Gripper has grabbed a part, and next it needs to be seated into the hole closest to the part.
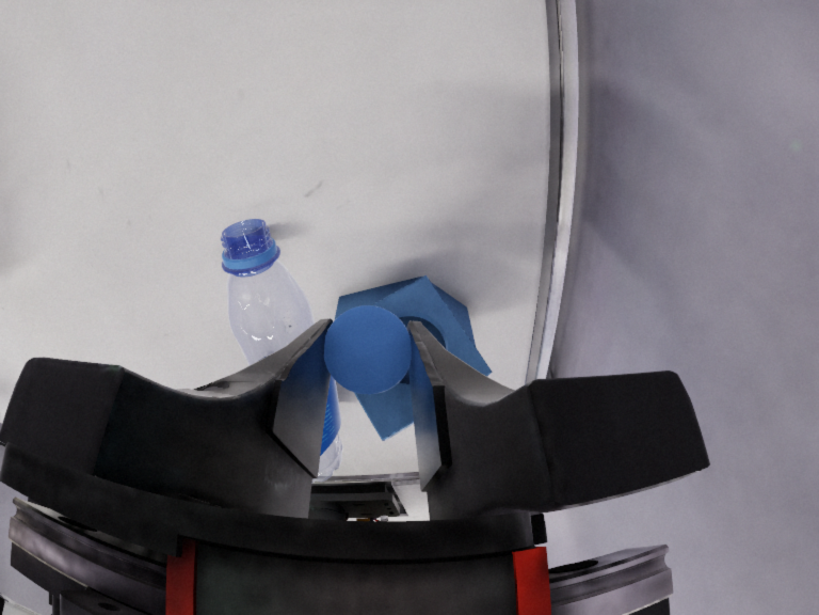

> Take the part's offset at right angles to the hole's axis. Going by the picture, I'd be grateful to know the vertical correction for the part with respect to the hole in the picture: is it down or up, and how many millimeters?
Up, 11 mm
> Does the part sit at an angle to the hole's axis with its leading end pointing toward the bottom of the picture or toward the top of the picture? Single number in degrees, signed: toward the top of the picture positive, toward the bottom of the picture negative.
11
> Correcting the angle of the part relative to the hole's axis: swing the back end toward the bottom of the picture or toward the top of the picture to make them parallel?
Up
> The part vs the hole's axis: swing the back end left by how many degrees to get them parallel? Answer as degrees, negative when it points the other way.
0
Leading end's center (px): (370, 351)
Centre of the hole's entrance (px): (410, 346)
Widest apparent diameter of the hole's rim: 76 px
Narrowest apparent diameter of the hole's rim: 73 px
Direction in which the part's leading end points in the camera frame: [-0.01, 0.19, 0.98]
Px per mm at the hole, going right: 2.1
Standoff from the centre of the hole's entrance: 33 mm
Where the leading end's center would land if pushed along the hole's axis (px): (376, 369)
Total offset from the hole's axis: 20 mm
